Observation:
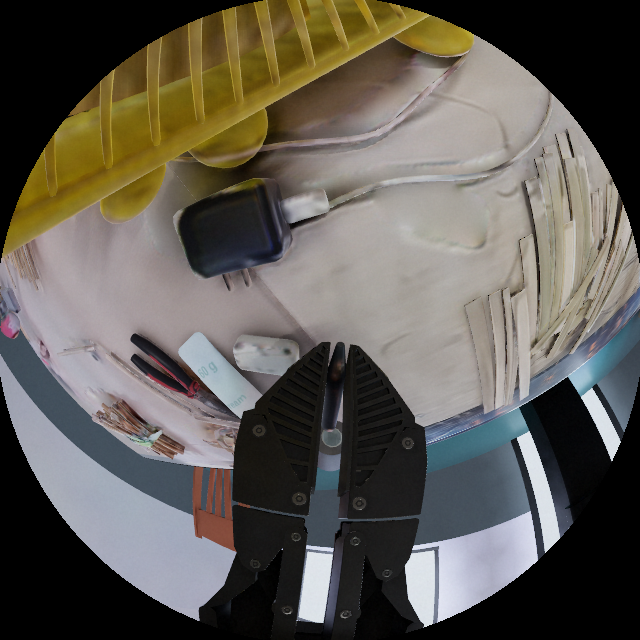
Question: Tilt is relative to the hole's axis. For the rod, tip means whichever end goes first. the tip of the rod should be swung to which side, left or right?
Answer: right
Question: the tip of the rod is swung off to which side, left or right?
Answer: left
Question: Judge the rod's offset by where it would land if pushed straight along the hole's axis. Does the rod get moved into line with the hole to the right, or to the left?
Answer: right
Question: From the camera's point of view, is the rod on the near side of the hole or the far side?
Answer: The near side.
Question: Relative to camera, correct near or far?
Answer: Far
